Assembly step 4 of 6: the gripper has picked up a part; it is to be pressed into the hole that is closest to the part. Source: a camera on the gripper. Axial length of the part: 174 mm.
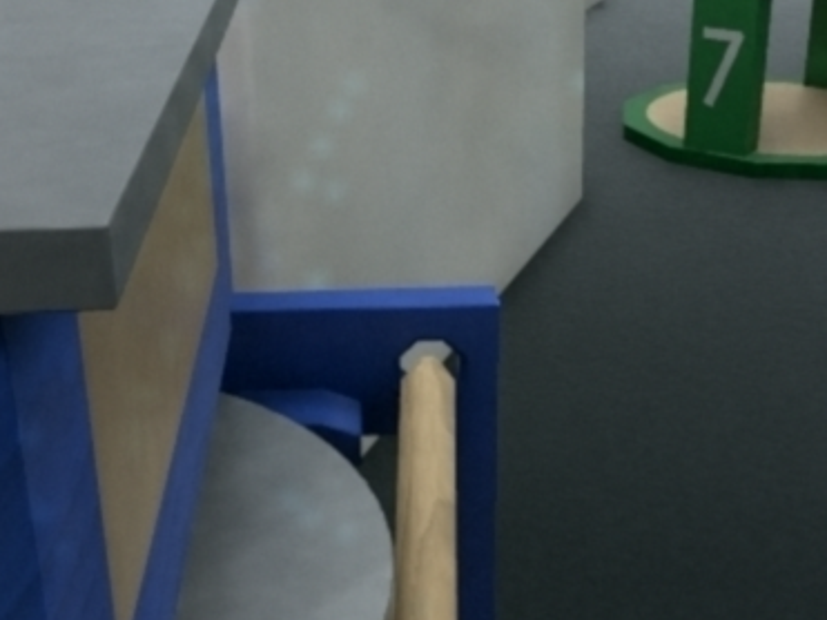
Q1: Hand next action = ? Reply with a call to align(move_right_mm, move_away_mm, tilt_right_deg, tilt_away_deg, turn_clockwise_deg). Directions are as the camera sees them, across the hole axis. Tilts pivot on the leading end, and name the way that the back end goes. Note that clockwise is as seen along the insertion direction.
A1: align(0.2, 2.8, 5, -14, 0)
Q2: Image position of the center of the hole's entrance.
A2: (430, 371)
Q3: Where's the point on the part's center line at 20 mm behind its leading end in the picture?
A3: (426, 453)
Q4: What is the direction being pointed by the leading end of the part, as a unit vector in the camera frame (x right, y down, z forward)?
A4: [0.04, -0.63, 0.78]
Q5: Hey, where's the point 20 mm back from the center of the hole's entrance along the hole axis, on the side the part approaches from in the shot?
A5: (438, 433)
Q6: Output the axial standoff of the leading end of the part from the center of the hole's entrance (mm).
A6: 2.6 mm
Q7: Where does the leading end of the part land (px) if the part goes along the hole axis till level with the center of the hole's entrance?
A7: (427, 355)
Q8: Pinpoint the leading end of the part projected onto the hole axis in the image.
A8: (431, 378)
